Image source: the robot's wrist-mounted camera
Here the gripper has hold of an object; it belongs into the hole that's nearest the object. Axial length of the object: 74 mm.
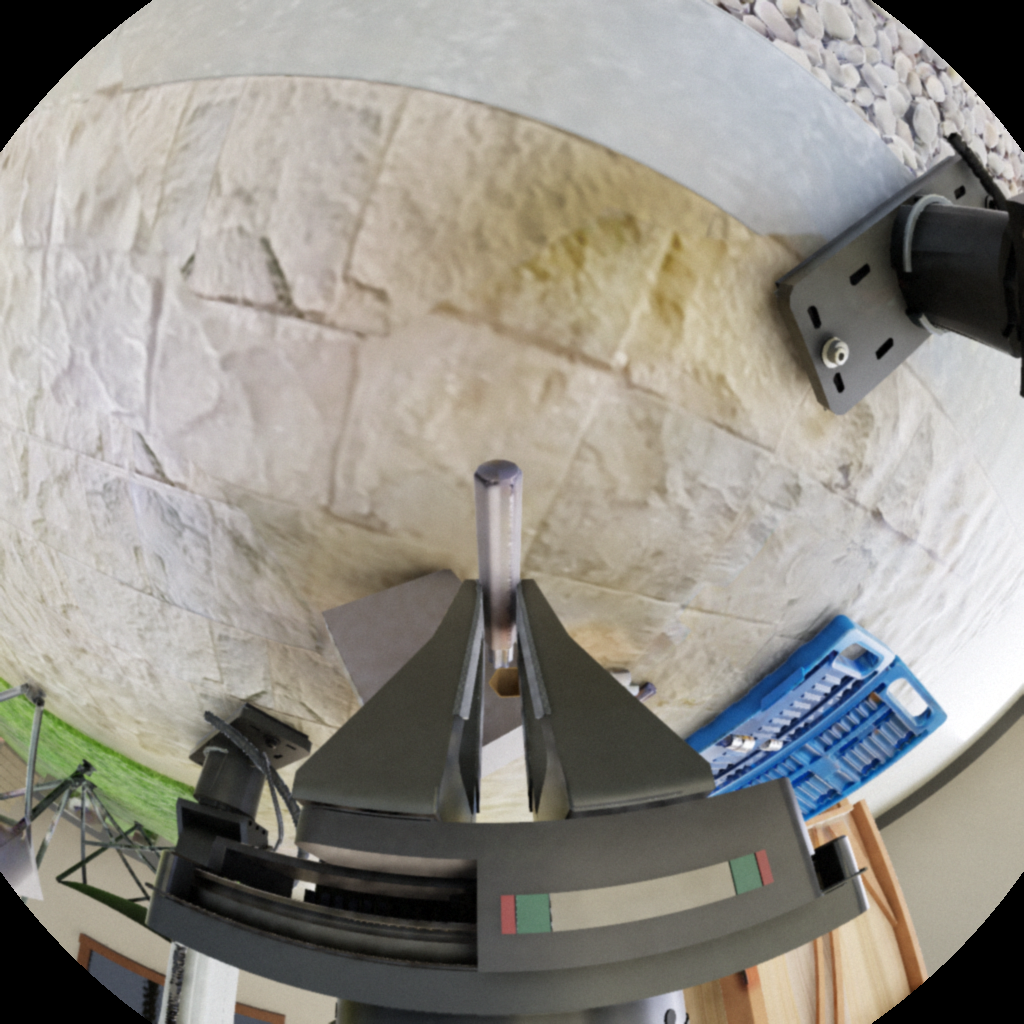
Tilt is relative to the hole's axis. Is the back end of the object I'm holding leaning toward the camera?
Yes.
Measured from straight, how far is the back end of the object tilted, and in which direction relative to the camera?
5°, toward the camera
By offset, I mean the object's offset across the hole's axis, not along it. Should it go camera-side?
No.
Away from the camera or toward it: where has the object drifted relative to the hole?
Toward it
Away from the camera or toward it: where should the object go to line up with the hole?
Away from it
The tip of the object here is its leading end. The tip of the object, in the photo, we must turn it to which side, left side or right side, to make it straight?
left
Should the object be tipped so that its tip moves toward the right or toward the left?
Its tip should move toward the left.
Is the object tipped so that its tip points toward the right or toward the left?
Its tip points toward the right.
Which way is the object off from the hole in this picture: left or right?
left
